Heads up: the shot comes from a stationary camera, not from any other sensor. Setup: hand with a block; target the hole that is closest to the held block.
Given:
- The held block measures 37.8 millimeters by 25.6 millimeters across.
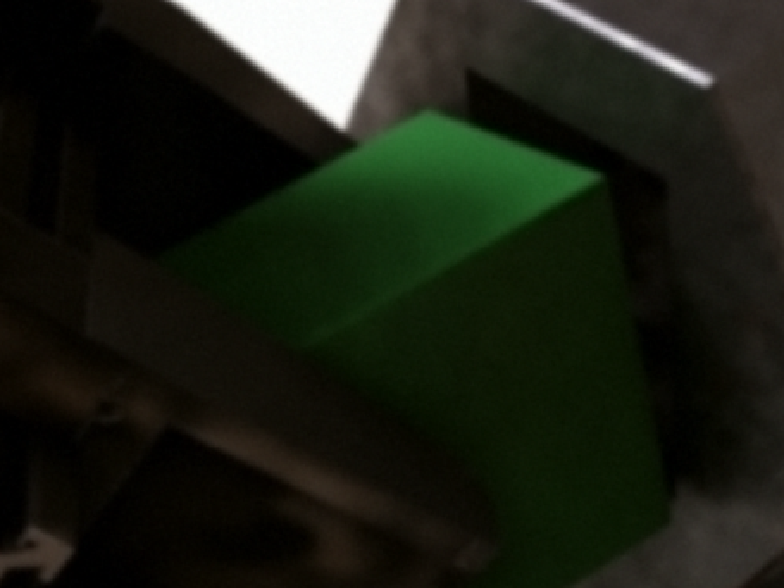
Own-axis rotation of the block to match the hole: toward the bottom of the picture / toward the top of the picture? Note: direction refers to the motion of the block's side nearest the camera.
Down
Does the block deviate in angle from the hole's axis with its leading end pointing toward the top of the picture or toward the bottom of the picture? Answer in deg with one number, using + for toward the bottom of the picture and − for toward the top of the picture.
1
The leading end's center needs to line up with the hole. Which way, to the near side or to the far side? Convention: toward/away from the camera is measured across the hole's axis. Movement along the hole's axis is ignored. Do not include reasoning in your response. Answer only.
Near side
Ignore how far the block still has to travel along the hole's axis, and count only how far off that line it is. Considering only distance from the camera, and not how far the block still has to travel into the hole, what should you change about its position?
Move it closer to the camera
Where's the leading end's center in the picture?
(551, 313)
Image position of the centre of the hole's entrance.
(571, 286)
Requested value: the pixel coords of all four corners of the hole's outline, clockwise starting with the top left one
(464, 65), (667, 180), (676, 502), (494, 372)
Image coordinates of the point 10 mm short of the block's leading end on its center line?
(468, 362)
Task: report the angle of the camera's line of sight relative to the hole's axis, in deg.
60
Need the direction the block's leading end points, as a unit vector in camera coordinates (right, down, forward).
[0.84, -0.46, 0.29]
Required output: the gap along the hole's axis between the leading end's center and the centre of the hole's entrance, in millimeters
2.5
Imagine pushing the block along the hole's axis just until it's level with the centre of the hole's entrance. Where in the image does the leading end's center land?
(571, 301)
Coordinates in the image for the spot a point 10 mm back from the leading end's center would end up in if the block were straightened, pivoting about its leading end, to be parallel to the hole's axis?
(469, 363)
